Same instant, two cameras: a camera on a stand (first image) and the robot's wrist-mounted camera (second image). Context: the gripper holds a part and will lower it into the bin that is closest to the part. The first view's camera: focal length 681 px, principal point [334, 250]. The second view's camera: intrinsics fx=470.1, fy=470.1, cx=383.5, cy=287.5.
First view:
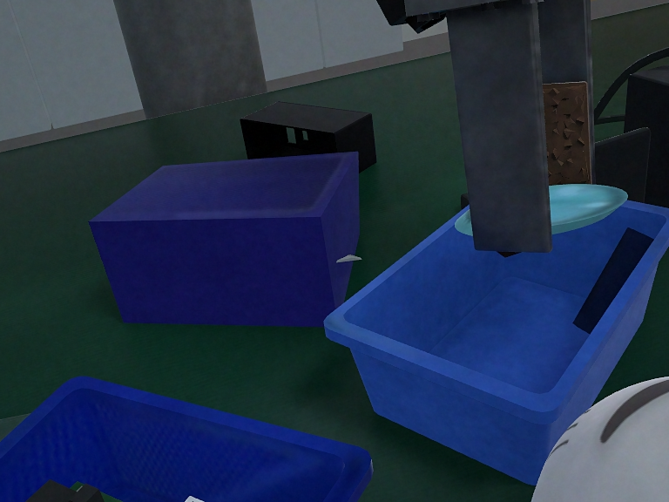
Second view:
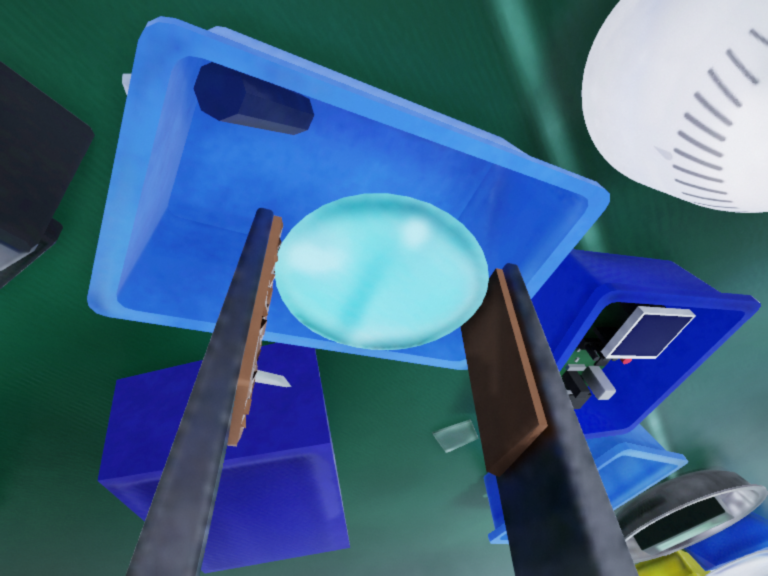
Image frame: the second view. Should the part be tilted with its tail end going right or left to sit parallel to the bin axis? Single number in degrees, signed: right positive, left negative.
12
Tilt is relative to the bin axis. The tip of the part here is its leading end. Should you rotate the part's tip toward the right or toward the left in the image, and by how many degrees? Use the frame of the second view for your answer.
Toward the left, 12°
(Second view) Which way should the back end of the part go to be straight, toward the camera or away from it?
Toward the camera, by 3°.
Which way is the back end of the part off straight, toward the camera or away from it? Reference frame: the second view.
Away from the camera, by 3°.
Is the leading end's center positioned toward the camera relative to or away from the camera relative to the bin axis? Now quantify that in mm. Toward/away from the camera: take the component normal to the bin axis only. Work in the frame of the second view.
5.2 mm toward
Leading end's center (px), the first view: [534, 214]
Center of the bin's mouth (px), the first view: [520, 266]
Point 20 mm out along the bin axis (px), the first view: [520, 222]
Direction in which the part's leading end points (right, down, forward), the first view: [0.18, 0.94, 0.29]
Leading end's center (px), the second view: [380, 285]
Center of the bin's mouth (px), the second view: [368, 250]
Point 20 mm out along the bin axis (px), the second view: [382, 292]
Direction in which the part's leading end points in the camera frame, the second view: [-0.04, -0.74, 0.67]
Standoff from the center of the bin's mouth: 22.5 mm
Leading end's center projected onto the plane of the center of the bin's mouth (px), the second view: [364, 238]
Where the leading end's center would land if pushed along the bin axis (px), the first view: [533, 264]
